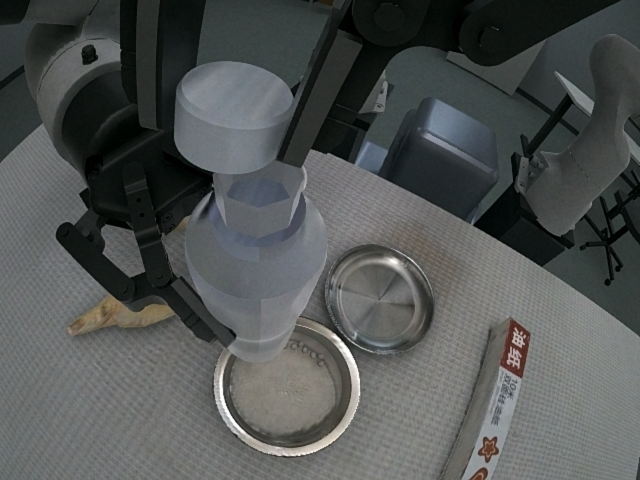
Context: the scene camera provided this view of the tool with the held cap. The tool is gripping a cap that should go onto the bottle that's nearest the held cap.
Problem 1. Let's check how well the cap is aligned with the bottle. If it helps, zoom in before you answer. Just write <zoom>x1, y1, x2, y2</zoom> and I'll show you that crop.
<zoom>100, 20, 320, 240</zoom>
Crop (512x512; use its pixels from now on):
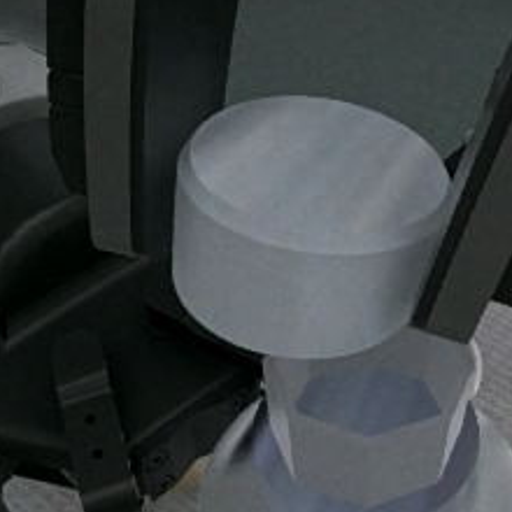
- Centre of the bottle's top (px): [369, 359]
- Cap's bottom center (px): [297, 267]
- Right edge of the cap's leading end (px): [418, 282]
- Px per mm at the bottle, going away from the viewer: 6.0
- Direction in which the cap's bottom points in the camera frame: [-0.35, 0.50, 0.79]
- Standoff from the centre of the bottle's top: 6 mm
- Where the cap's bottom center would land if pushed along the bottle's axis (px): [298, 301]
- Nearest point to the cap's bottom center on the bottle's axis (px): [370, 325]
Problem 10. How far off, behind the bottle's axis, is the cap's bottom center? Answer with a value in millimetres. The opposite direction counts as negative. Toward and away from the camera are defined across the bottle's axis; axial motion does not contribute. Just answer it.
11
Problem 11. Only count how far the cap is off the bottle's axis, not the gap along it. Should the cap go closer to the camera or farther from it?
Closer
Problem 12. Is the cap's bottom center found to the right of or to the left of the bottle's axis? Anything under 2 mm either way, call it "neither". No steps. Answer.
Left
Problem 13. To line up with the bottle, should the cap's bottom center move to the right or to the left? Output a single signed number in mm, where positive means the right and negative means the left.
9
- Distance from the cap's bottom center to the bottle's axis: 14 mm
